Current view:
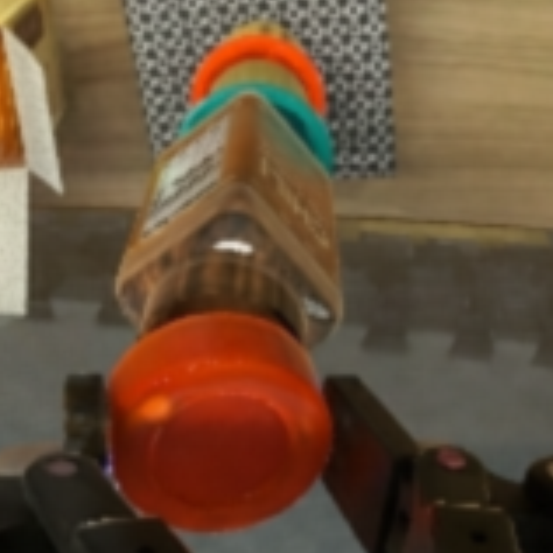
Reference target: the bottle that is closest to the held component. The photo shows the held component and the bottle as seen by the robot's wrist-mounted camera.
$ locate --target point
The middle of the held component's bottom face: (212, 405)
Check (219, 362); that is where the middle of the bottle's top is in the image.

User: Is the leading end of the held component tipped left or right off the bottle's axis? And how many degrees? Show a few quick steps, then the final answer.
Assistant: Leading end at (212, 405)
10 mm back along its center line: (219, 436)
If it were straight, that would be at (207, 438)
The difference has a component of 11.9 px right
At about 5.13 px/mm, that's 11.9 / 5.13 = 2.3 mm
Its back end leans asin(2.3 / 10) = 13° that way, so its leading end points left
Answer: 13° left
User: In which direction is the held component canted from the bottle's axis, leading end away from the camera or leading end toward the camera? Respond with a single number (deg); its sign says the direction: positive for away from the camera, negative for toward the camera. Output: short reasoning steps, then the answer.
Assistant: Leading end at (212, 405)
10 mm back along its center line: (219, 436)
If it were straight, that would be at (207, 438)
The difference has a component of 2.2 px toward the camera
At about 3.85 px/mm, that's 2.2 / 3.85 = 0.6 mm
Its back end leans asin(0.6 / 10) = 3° that way, so its leading end points away from the camera
Answer: +3
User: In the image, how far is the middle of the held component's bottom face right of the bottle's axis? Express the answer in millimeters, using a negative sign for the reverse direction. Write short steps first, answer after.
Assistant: Leading end at (212, 405), bottle at (219, 362)
Gap along the axis ≈ 14.3 mm
Pushed straight on, it lands at (218, 364)
Its miss has a component of 0.8 px left
Scale that way ≈ 4.6 px/mm
Offset = 0.8 / 4.6 = 0.2 mm
Answer: -0.2
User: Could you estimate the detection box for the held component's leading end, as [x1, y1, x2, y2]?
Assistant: [103, 311, 316, 486]
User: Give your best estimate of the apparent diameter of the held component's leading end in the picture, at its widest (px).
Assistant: 215
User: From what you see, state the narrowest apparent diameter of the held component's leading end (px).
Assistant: 171
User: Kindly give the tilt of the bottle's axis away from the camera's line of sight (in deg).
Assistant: 37
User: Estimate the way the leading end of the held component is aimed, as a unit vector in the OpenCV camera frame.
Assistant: [0.00, -0.51, 0.86]
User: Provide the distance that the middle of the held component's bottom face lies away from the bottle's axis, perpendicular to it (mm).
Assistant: 0.5
